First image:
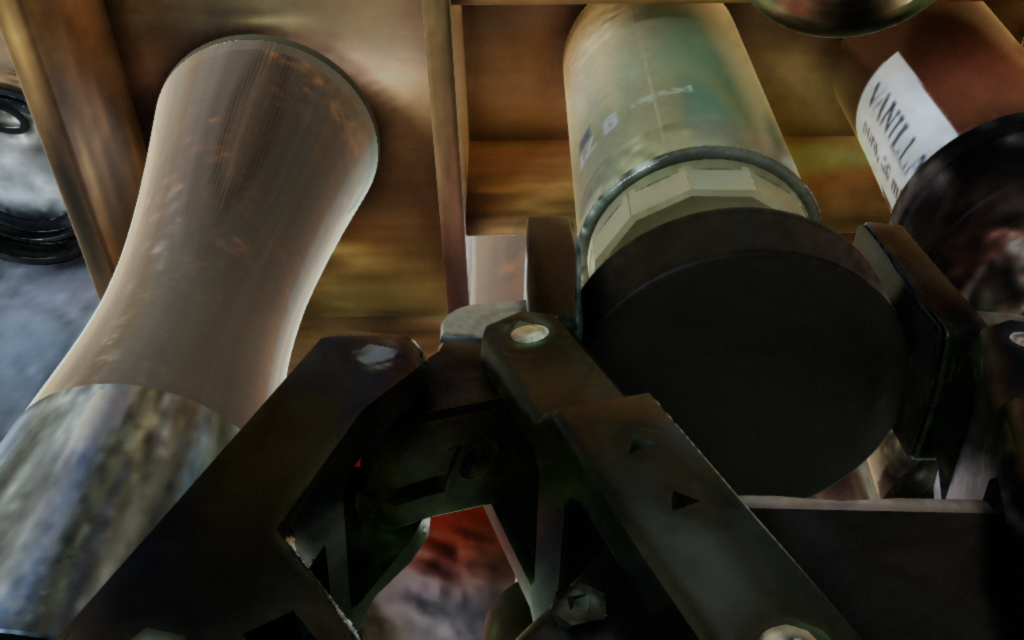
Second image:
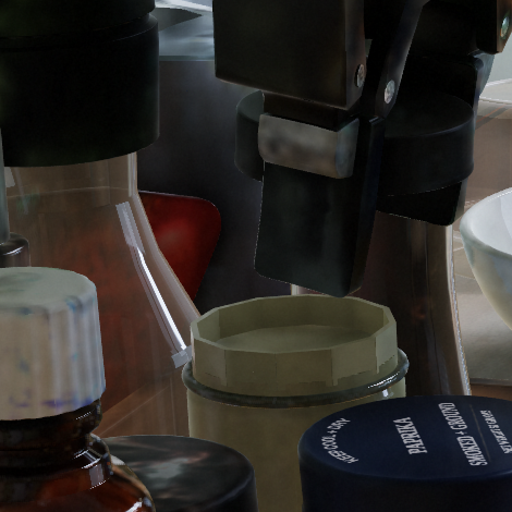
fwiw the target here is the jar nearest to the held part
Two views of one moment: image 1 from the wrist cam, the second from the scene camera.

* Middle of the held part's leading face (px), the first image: (722,349)
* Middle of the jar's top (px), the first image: (705,285)
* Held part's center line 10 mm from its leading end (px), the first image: (734,390)
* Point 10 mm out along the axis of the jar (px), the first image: (714,319)
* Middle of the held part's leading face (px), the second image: (354,163)
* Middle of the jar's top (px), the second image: (292,322)
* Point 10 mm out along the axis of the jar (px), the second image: (290,277)
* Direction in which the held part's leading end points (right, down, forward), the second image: [-0.03, 0.95, 0.31]
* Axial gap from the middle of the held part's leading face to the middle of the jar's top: 34 mm
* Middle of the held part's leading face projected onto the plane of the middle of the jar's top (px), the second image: (361,321)
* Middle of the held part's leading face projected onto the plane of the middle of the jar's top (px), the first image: (691,224)
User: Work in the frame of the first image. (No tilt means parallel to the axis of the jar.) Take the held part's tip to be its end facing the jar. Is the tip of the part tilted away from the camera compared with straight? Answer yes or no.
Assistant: yes
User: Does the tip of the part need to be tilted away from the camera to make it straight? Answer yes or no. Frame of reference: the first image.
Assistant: no
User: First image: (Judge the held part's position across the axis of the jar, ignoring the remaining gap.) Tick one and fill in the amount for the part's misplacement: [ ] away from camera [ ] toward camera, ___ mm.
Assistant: Toward camera, 15 mm
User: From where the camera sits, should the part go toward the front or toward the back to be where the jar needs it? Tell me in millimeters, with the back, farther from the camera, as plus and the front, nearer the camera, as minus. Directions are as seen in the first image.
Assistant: +15 mm
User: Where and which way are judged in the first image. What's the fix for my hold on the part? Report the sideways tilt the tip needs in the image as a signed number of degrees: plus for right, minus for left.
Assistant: 2°
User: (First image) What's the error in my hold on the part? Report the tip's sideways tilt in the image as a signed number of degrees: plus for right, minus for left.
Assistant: -2°
